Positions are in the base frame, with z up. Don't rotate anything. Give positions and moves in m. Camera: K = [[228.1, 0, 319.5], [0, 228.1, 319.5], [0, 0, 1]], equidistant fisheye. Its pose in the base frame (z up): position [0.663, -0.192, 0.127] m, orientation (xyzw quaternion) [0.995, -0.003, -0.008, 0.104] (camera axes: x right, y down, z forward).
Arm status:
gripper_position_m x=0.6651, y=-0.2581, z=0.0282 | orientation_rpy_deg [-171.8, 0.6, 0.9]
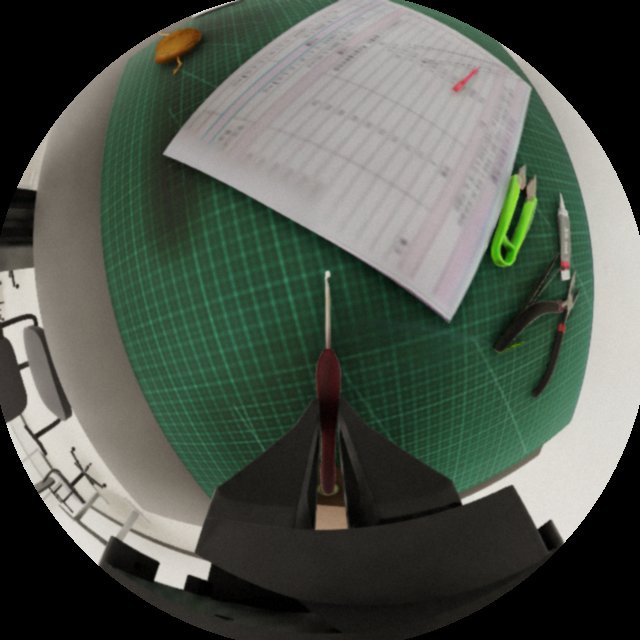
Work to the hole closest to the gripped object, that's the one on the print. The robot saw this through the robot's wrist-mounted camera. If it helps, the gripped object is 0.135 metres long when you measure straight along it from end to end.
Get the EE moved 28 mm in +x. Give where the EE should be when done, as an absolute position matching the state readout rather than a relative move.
x=0.6931, y=-0.2581, z=0.0282
